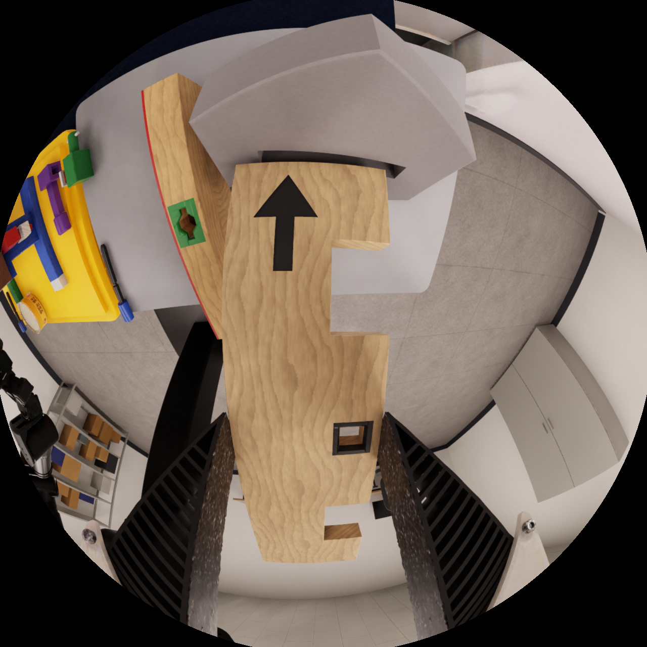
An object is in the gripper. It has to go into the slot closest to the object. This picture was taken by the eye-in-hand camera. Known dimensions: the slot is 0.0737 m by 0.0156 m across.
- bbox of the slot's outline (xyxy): [257, 150, 406, 178]
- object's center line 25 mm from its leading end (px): (308, 212)
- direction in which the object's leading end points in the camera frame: [0.02, -1.00, -0.07]
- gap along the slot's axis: 5.7 mm
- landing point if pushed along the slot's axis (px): (311, 160)
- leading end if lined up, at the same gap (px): (332, 170)
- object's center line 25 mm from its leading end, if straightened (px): (308, 214)
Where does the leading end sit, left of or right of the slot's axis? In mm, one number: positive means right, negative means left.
-10.9
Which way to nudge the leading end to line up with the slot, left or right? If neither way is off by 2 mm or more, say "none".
right
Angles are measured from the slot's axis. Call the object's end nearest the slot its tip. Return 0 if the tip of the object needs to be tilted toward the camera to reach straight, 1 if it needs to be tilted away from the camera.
0
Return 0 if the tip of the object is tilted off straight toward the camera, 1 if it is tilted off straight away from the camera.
1
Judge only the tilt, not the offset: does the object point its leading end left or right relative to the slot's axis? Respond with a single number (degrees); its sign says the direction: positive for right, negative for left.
-1
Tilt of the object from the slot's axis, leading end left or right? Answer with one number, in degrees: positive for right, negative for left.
-1
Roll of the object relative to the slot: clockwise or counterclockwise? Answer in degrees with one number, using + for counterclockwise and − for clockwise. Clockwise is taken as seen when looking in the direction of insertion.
3
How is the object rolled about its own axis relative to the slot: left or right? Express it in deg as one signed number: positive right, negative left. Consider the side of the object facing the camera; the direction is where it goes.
-3
